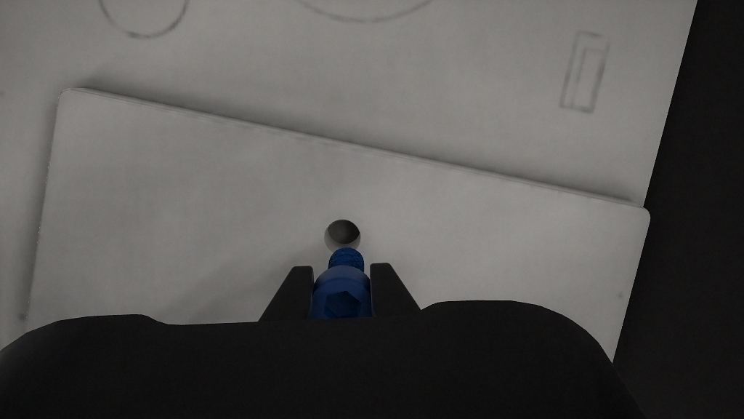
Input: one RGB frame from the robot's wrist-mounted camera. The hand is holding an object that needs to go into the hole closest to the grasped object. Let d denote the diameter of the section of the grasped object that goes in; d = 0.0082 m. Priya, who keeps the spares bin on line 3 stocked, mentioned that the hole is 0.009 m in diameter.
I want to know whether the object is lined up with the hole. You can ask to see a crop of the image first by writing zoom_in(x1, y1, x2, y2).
zoom_in(270, 160, 420, 310)
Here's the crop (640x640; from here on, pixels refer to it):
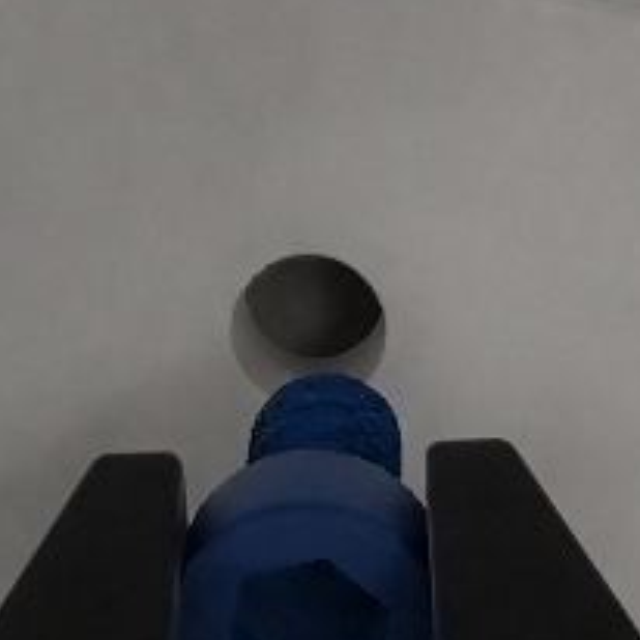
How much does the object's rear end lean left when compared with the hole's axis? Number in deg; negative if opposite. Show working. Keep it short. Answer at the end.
Leading end at [326, 441]
20 mm back along its center line: [312, 568]
If it were straight, that would be at [315, 533]
The difference has a component of 2.9 px left
At about 20.66 px/mm, that's 2.9 / 20.66 = 0.1 mm
Its rear end leans asin(0.1 / 20) = 0° that way
=> 0
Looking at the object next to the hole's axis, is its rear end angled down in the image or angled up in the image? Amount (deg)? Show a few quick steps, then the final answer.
Leading end at [326, 441]
20 mm back along its center line: [312, 568]
If it were straight, that would be at [315, 533]
The difference has a component of 35.1 px down in the image
At about 20.09 px/mm, that's 35.1 / 20.09 = 1.7 mm
Its rear end leans asin(1.7 / 20) = 5° that way, so its leading end points up in the image
=> Down, 5°
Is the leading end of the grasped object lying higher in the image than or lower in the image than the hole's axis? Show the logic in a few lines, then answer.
Leading end at [326, 441], hole at [308, 331]
Gap along the axis ≈ 18.1 mm
Pushed straight in, it lands at [335, 373]
Its miss has a component of 42.6 px down in the image
Scale that way ≈ 16.59 px/mm
Offset = 42.6 / 16.59 = 2.6 mm
=> Lower
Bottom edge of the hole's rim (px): [309, 405]
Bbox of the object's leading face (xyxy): [251, 369, 402, 513]
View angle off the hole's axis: 11°
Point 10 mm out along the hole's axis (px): [302, 364]
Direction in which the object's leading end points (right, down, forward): [0.00, -0.24, 0.97]
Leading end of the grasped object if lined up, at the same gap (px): [297, 395]
